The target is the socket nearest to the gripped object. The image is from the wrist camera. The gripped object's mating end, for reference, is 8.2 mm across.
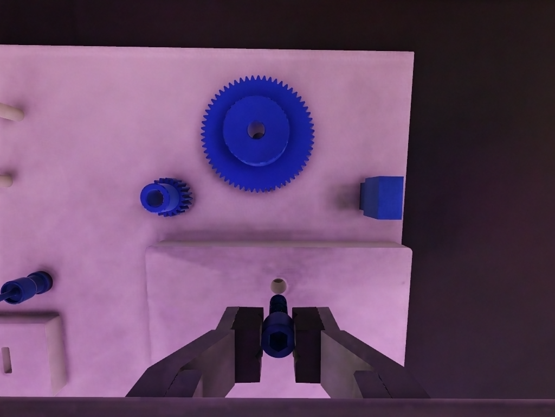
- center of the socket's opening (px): (278, 286)
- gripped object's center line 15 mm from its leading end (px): (278, 320)
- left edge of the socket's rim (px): (270, 286)
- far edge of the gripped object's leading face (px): (278, 310)
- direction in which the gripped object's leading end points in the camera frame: [0.01, -0.04, 1.00]
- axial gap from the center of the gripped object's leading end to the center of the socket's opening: 16 mm
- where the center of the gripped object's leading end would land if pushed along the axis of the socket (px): (277, 286)
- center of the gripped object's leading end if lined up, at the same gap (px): (279, 302)
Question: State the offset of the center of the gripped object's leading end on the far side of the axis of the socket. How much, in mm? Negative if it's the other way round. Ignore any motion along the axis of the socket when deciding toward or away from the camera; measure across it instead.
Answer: 0
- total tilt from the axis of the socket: 3 degrees
